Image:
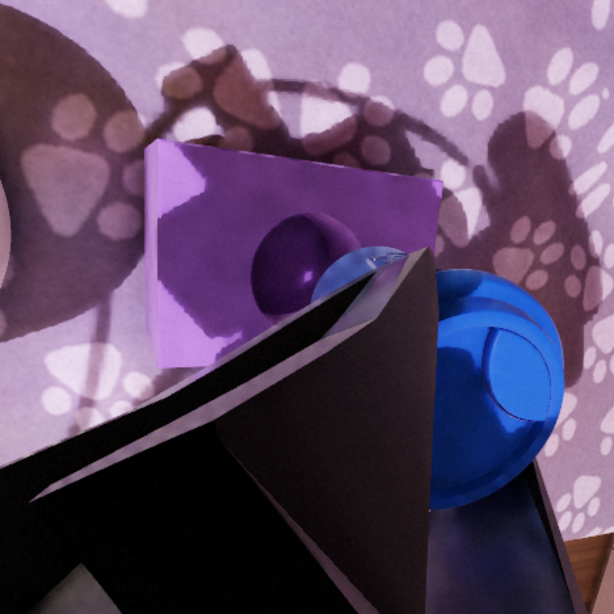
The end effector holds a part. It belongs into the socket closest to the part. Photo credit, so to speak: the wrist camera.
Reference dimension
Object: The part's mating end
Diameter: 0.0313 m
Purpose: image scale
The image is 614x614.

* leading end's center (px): (370, 306)
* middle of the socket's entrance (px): (312, 276)
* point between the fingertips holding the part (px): (451, 354)
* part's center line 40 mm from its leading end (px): (450, 402)
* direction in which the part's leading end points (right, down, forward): [-0.29, -0.41, 0.87]
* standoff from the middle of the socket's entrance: 32.5 mm
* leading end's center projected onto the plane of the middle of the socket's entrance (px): (316, 282)
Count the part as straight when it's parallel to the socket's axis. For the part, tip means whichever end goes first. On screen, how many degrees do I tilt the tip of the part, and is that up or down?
11°, down
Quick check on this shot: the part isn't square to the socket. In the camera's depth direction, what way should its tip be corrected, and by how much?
Toward the camera, 5°
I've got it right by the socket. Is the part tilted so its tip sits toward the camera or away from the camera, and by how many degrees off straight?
Tip away from the camera, 5°
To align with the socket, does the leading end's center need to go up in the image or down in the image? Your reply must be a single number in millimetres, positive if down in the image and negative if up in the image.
-1.1
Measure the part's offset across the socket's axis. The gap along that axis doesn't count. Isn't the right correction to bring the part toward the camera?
Yes
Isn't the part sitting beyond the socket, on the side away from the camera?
Yes
